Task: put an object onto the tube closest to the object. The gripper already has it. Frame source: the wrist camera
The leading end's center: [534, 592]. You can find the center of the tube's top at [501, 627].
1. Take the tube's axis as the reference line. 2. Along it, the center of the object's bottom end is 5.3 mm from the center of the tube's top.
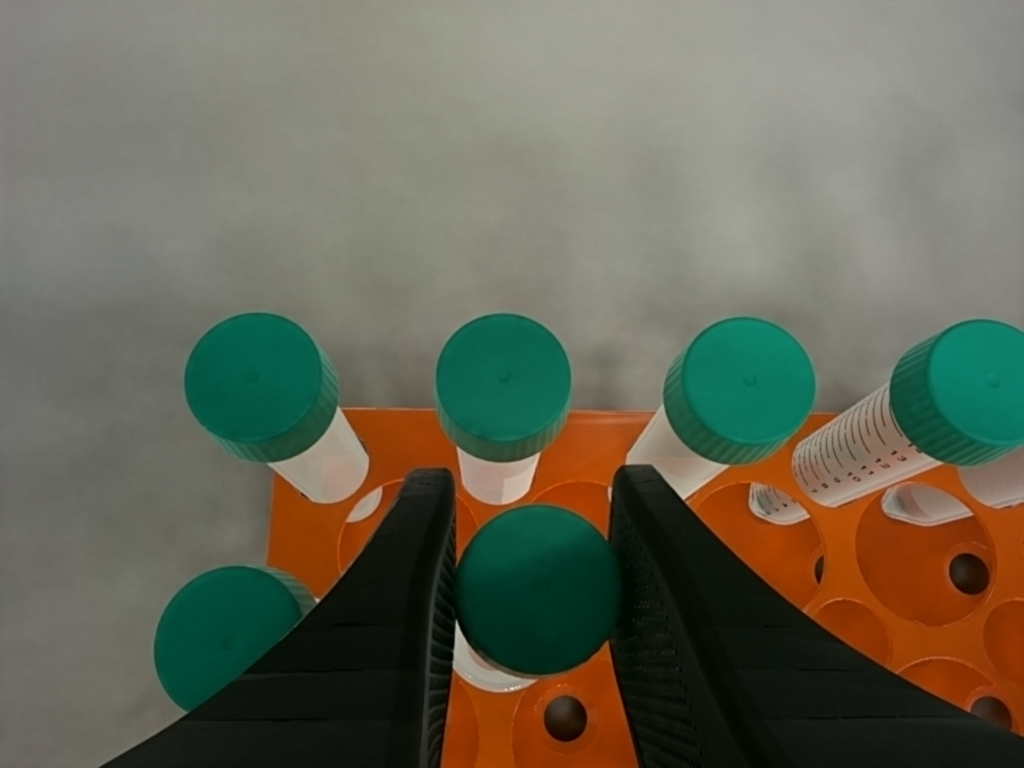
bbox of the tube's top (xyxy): [439, 565, 561, 692]
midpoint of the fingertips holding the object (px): [530, 516]
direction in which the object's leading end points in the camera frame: [-0.02, 0.29, 0.96]
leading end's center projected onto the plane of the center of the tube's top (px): [532, 595]
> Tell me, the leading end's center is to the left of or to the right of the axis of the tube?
right
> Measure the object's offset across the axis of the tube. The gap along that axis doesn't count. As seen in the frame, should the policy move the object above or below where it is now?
Below
